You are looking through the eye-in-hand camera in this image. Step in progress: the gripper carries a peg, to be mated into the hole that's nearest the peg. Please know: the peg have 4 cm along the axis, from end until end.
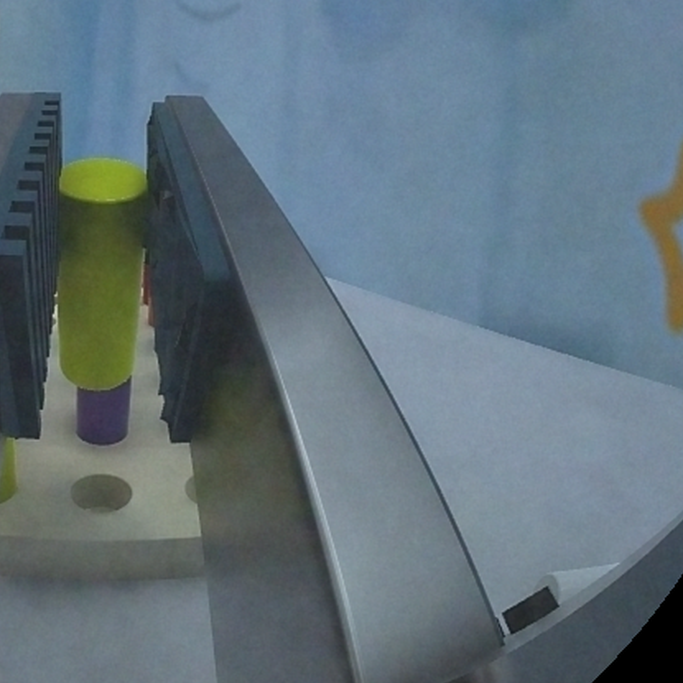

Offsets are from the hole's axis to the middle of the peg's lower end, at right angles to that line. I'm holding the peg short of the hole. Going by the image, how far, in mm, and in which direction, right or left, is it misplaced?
2 mm, left
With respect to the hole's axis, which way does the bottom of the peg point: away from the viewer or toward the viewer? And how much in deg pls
21 deg away
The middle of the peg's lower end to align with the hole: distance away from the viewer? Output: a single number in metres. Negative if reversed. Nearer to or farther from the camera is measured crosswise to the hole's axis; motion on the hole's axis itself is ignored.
0.003
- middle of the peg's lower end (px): [97, 363]
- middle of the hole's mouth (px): [101, 492]
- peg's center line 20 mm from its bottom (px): [99, 284]
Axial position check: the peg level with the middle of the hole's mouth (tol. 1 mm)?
no
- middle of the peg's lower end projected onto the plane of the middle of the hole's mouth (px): [93, 500]
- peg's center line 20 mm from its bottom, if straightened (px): [99, 265]
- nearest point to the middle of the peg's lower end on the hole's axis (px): [106, 356]
